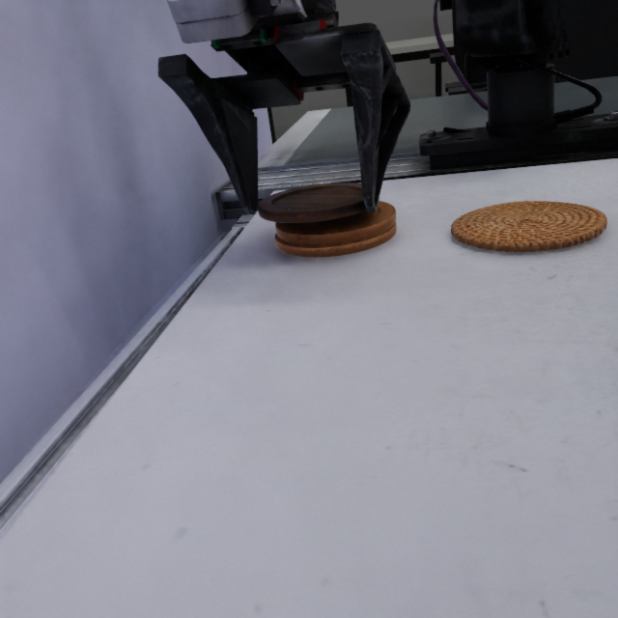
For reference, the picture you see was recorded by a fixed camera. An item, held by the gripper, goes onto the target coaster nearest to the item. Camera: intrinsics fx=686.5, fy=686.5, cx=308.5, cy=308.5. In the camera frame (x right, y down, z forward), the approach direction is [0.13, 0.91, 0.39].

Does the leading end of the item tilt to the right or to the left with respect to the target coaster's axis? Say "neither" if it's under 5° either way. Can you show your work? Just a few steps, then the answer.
Leading end at (318, 206)
10 mm back along its center line: (317, 193)
If it were straight, that would be at (317, 193)
The difference has a component of 0.1 px to the right
At about 1.34 px/mm, that's 0.1 / 1.34 = 0.1 mm
Its back end leans asin(0.1 / 10) = 1° that way, so its leading end points to the left
So: neither
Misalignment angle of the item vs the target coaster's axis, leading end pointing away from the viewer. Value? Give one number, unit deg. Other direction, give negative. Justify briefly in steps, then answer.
If it were straight, the item would be seen about 76° from end-on
It's seen about 77° from end-on
Its back end leans 77 - 76 = 1° away from the viewer, so its leading end points toward the viewer
So: -1
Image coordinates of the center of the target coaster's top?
(334, 215)
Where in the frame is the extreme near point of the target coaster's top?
(337, 233)
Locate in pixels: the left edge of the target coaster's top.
(274, 223)
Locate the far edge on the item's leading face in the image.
(317, 193)
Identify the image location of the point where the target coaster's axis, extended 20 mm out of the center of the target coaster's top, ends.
(331, 189)
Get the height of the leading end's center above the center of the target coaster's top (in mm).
7.8
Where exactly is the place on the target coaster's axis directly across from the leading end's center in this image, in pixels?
(333, 205)
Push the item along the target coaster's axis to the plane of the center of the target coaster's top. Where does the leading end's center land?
(320, 216)
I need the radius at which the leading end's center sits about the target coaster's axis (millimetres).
11.2
